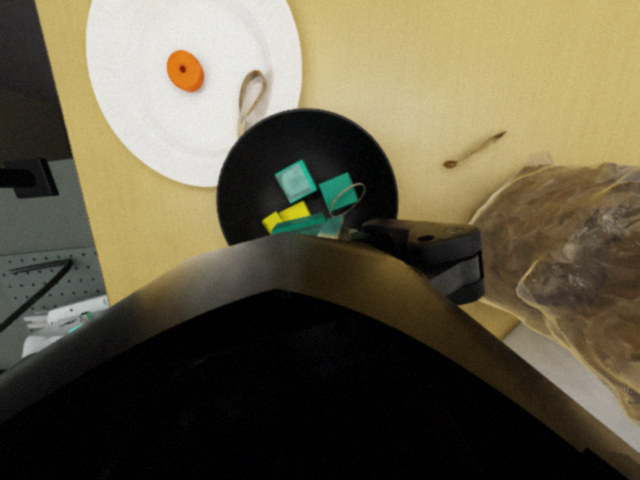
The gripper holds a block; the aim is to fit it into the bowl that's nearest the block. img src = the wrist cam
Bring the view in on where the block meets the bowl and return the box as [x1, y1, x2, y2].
[120, 0, 500, 380]
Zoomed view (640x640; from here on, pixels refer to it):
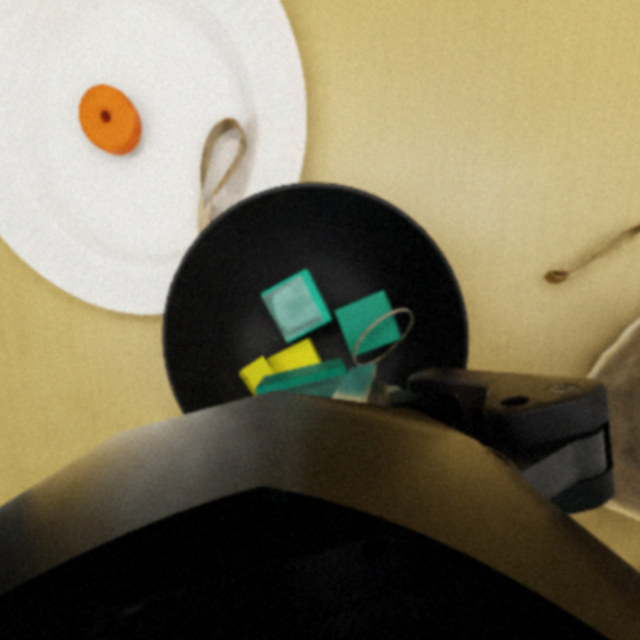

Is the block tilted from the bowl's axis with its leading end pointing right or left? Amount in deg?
Hard to tell from this view: somewhere between 11 degrees left and 27 degrees right. I'd look again from closer, or from another side.

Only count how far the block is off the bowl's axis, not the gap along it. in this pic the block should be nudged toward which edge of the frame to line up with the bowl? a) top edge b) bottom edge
a

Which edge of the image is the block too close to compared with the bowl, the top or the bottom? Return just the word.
bottom

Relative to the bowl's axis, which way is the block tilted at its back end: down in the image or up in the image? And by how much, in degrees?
Unclear from this view: somewhere between 23 degrees up and 15 degrees down. A closer look or another angle would help.

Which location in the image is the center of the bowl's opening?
x=312, y=353

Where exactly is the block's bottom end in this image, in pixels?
x=311, y=400

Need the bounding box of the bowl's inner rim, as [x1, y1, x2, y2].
[166, 187, 465, 489]

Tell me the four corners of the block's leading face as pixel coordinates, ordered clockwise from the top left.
x=263, y=376, x=341, y=357, x=356, y=423, x=282, y=441

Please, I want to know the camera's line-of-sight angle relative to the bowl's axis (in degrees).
8 degrees

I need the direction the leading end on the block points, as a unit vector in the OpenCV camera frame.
[-0.06, -0.26, 0.96]

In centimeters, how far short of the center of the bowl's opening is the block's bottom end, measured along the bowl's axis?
Hard to tell when looking along the axis: about 0.9 to 2.9 cm. A side view would settle it.

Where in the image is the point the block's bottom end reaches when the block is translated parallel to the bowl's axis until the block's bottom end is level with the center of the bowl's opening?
x=314, y=393
